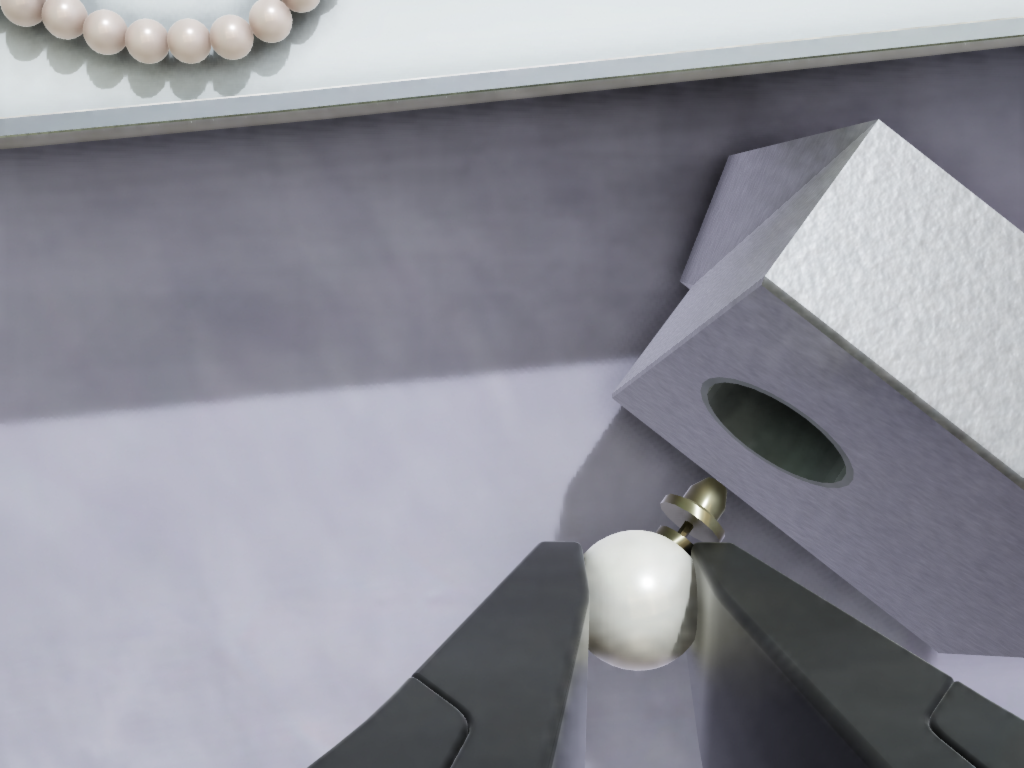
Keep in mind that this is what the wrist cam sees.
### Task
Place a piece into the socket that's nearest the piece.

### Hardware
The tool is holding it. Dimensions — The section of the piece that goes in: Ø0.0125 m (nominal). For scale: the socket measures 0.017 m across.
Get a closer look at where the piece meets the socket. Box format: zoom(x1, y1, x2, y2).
zoom(434, 130, 1024, 720)
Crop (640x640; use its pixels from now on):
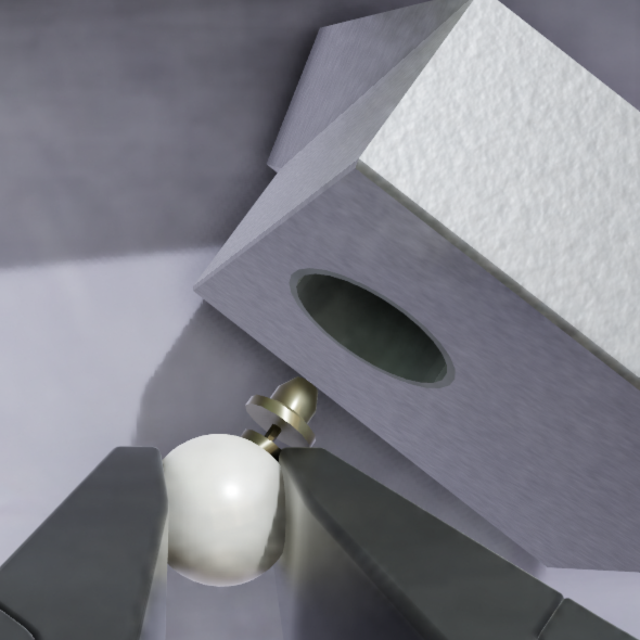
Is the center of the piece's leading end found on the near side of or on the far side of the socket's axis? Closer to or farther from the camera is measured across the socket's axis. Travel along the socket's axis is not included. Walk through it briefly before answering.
Leading end at x=308, y=383, socket at x=369, y=329
Gap along the axis ≈ 11.2 mm
Pushed straight in, it lands at x=374, y=288
Its miss has a component of 36.8 px to the near side
Scale that way ≈ 3.87 px/mm
Offset = 36.8 / 3.87 = 9.5 mm
Answer: near side
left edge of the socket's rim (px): x=297, y=281
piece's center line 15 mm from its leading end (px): x=213, y=518
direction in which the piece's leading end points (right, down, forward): [0.60, -0.76, 0.27]
